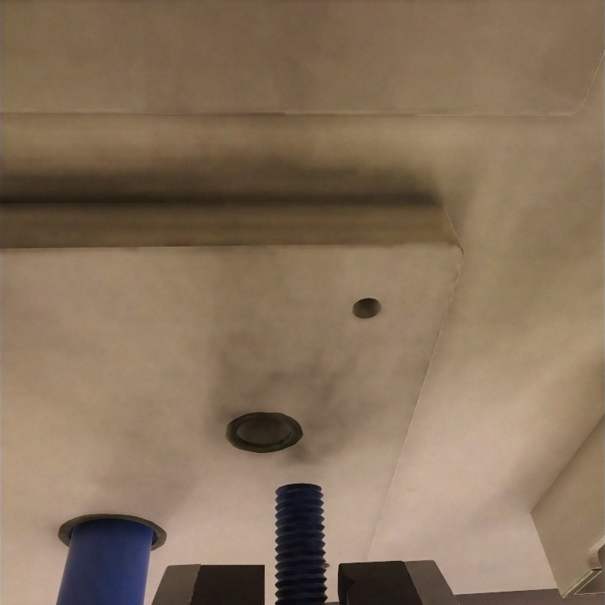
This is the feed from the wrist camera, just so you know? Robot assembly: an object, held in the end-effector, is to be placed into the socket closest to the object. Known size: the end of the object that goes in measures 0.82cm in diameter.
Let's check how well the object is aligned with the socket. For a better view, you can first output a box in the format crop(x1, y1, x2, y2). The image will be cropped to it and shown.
crop(130, 305, 430, 605)
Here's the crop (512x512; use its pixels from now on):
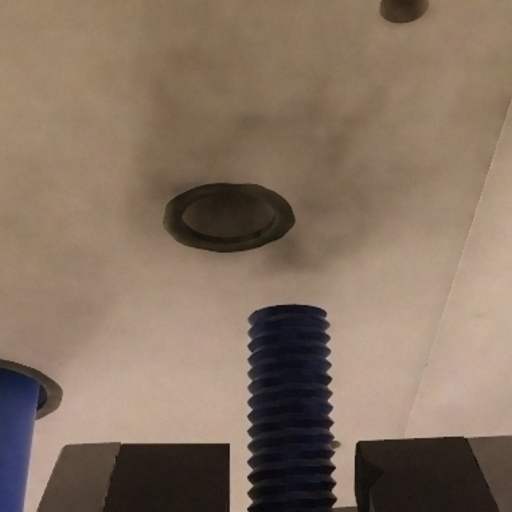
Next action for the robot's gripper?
Tilt the object's back end 11° toward the viewer, pivoting on its leading end. Move the object 5.5 mm to the left and 10.2 mm toward the viewer. Then push it straight in.
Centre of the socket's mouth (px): [228, 219]
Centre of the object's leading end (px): [288, 315]
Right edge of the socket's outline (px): [275, 216]
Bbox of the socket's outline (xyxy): [181, 193, 274, 243]
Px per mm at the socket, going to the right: 10.4
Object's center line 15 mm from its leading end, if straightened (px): [299, 475]
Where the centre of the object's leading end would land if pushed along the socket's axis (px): [285, 269]
